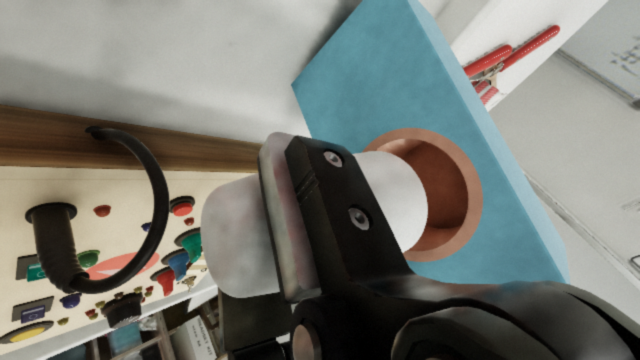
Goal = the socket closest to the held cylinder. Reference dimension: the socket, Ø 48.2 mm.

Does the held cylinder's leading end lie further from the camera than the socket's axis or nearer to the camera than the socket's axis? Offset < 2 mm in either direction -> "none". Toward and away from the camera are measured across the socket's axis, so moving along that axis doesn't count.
Further

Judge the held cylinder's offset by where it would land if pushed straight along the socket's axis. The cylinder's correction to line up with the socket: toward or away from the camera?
Toward

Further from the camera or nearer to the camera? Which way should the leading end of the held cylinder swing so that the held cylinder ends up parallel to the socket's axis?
Further

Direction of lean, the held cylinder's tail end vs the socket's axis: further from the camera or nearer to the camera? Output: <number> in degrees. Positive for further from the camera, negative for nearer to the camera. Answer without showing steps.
3.8

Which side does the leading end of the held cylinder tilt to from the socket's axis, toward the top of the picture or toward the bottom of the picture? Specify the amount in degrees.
2.2° down
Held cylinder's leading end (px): (376, 203)
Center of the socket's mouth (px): (404, 195)
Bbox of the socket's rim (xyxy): [357, 138, 467, 251]
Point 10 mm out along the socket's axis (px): (393, 199)
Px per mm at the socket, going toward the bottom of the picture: 2.4
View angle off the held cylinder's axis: 36.1°
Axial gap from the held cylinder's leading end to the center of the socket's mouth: 6.2 mm
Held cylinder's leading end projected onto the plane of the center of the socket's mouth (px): (383, 200)
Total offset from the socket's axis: 10.3 mm
